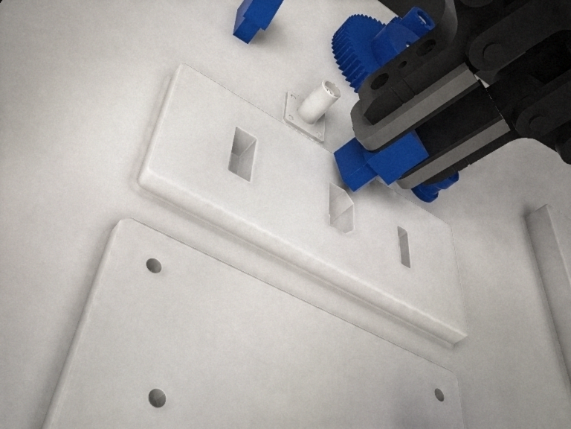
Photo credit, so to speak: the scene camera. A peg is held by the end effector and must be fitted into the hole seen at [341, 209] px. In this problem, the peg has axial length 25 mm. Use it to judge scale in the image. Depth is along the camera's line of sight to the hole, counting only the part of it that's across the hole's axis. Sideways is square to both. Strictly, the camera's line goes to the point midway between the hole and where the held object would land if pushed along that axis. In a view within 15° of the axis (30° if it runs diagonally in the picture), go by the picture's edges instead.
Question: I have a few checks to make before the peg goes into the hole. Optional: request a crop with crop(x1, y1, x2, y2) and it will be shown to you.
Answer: crop(280, 90, 440, 250)
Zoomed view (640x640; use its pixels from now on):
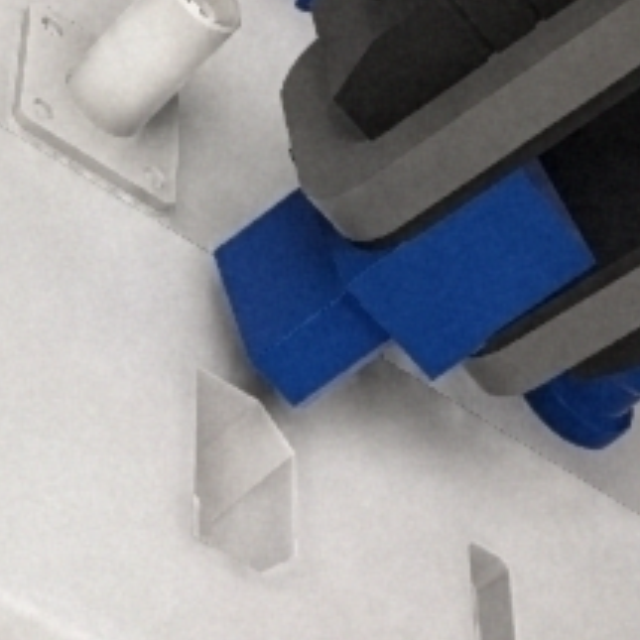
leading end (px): (259, 335)
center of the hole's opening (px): (247, 475)
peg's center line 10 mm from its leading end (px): (358, 262)
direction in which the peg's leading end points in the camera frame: [-0.77, 0.56, 0.32]
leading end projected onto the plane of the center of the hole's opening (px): (229, 361)
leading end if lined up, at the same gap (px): (278, 448)
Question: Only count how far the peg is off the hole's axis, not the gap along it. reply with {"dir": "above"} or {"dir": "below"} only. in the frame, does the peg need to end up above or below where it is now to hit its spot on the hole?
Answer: {"dir": "below"}
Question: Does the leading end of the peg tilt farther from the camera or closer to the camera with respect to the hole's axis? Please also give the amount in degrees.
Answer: 19.8 degrees closer
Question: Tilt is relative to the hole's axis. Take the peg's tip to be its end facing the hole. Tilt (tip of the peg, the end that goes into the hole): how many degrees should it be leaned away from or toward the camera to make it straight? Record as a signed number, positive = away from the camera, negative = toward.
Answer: 19.8°
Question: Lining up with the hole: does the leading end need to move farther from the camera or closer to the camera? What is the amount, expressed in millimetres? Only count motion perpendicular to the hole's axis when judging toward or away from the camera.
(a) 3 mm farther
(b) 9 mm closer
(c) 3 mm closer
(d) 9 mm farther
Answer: b
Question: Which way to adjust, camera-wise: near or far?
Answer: Near.
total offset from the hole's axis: 12 mm
